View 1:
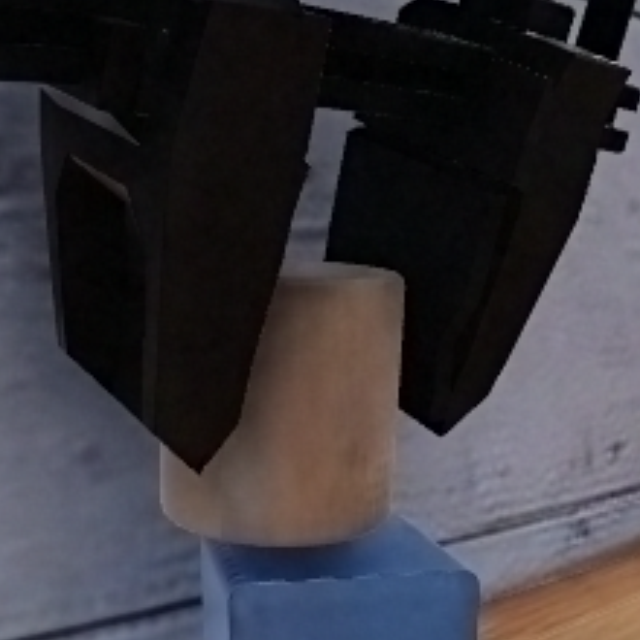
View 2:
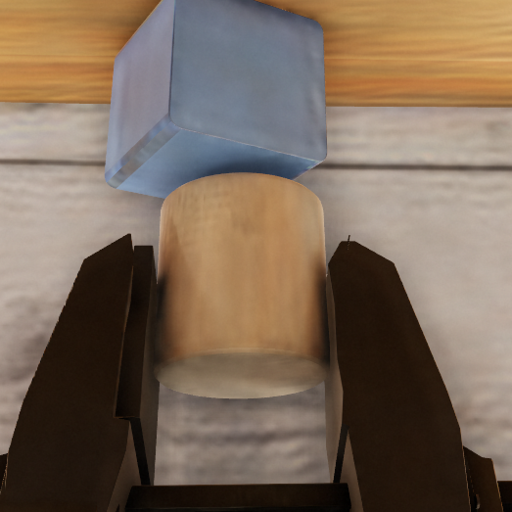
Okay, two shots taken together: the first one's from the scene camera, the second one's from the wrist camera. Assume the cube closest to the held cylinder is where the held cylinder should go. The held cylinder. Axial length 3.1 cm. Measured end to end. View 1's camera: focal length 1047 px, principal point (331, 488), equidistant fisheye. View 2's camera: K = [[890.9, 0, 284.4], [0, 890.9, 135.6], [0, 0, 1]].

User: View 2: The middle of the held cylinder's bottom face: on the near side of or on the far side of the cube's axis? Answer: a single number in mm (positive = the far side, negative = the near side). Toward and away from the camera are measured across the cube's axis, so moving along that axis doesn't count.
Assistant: 4.2
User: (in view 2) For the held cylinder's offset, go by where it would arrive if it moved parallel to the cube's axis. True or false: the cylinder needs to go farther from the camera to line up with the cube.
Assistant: False
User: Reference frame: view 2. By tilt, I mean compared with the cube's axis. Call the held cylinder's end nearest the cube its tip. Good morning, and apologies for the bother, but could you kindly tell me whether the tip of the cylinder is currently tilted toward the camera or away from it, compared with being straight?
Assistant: Away
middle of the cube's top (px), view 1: (329, 544)
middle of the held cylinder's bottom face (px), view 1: (275, 511)
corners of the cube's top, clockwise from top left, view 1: (202, 522), (407, 512), (479, 568), (229, 584)
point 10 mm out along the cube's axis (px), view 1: (330, 466)
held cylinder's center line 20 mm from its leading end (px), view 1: (281, 354)
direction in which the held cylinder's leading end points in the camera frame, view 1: [-0.05, 0.96, 0.28]
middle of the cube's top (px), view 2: (212, 175)
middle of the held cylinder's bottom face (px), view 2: (242, 207)
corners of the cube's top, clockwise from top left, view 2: (104, 187), (170, 125), (327, 163), (246, 215)
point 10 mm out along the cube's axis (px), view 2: (211, 229)
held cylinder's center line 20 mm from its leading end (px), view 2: (242, 315)
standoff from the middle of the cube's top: 4.3 mm
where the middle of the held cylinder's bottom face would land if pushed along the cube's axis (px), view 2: (242, 185)
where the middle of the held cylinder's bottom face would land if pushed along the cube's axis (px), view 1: (275, 544)
